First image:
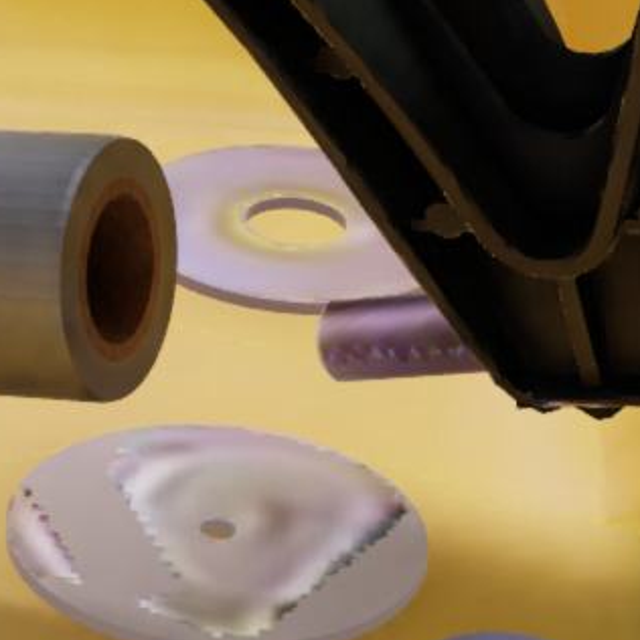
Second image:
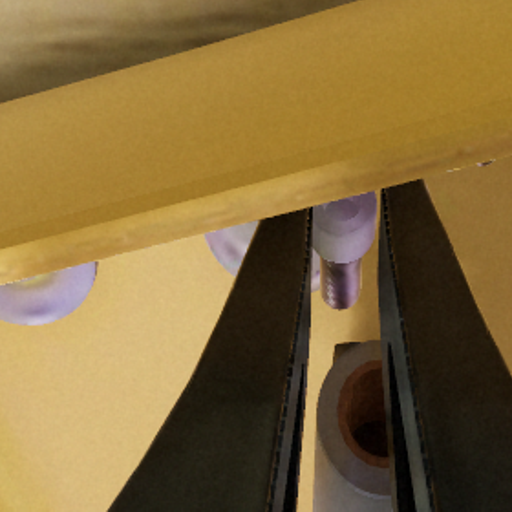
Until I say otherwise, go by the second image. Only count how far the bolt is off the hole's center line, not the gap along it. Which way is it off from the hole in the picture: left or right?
Left
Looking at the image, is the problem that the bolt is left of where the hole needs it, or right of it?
It's left of it.
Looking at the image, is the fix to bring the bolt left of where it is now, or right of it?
The fix is to bring it right.
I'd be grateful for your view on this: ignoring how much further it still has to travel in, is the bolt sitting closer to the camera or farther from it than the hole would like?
farther
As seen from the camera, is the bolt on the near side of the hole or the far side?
far
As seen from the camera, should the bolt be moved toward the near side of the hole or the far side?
near
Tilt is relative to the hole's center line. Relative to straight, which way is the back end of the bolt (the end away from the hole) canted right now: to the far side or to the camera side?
Camera side
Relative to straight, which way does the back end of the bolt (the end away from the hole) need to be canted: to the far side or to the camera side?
Far side
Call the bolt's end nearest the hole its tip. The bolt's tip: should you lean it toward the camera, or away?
toward
